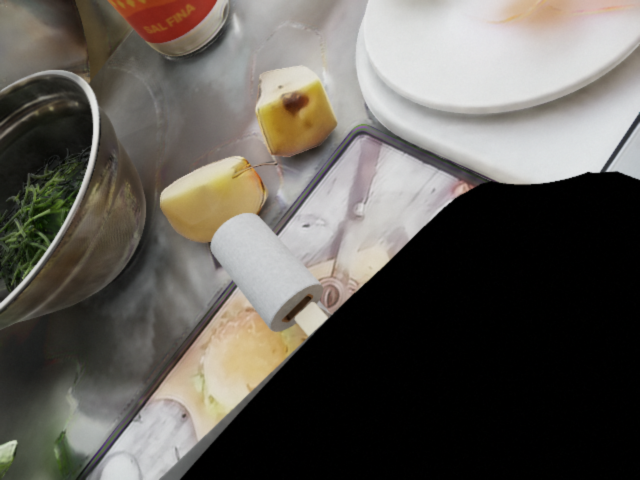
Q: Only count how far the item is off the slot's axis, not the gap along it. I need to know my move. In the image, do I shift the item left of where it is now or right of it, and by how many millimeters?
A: Left of it, 1.6 mm
